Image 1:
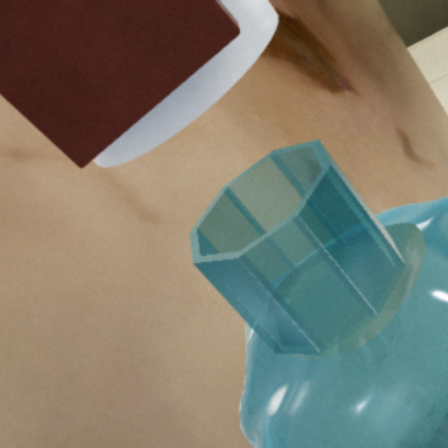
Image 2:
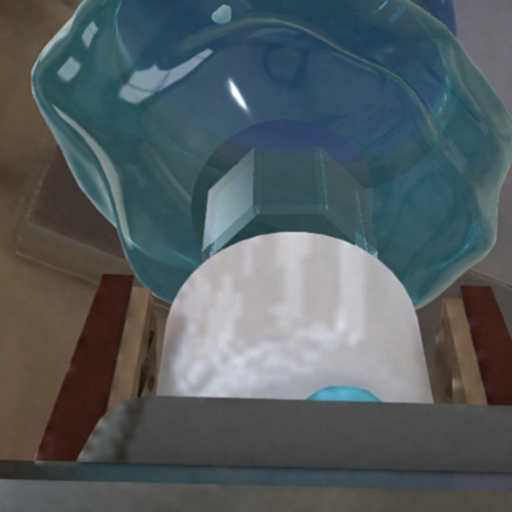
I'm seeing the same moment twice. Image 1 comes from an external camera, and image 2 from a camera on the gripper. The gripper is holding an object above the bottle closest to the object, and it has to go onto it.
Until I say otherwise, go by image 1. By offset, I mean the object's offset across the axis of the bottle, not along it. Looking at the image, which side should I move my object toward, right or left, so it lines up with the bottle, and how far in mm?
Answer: Left, 2 mm
